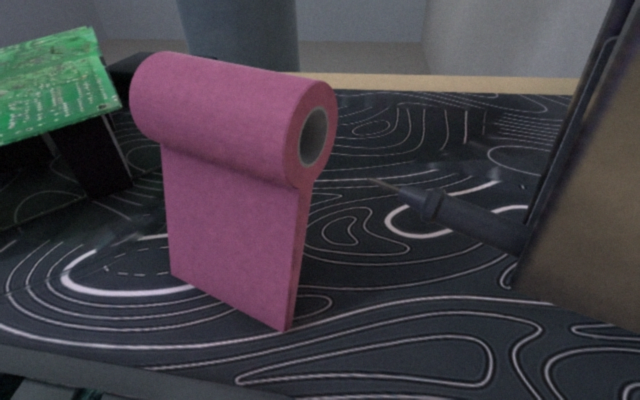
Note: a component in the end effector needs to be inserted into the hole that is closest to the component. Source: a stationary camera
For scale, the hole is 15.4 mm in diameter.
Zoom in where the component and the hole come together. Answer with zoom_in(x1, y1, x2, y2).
zoom_in(260, 20, 520, 280)
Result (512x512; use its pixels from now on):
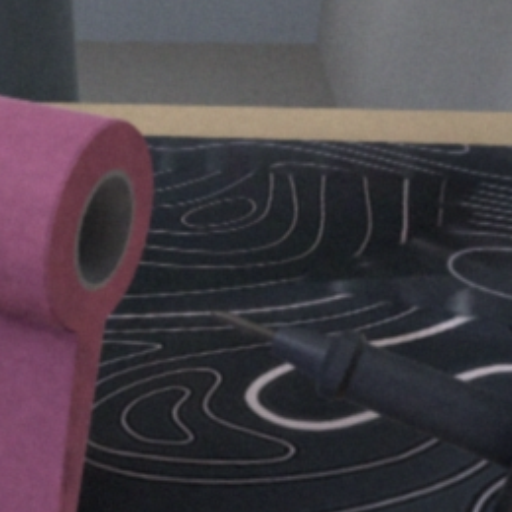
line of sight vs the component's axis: 78°
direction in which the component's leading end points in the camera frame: [-0.87, -0.39, 0.30]
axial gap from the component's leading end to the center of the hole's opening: 16 mm
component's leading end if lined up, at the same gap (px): (213, 259)
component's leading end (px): (208, 310)
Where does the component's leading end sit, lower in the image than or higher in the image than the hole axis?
lower
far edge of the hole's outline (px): (127, 239)
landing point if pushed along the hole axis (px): (107, 280)
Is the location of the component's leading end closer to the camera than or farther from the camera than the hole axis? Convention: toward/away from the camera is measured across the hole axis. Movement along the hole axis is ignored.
farther
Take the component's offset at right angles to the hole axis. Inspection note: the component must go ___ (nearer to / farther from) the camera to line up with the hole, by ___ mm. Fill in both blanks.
Nearer to, 5 mm
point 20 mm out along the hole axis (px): (239, 266)
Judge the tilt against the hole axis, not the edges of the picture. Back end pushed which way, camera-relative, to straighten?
Toward the camera.
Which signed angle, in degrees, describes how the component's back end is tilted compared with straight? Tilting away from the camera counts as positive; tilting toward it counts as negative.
+4°
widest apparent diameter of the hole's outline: 111 px
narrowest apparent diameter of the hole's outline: 48 px
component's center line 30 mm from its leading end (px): (423, 399)
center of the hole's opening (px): (106, 231)
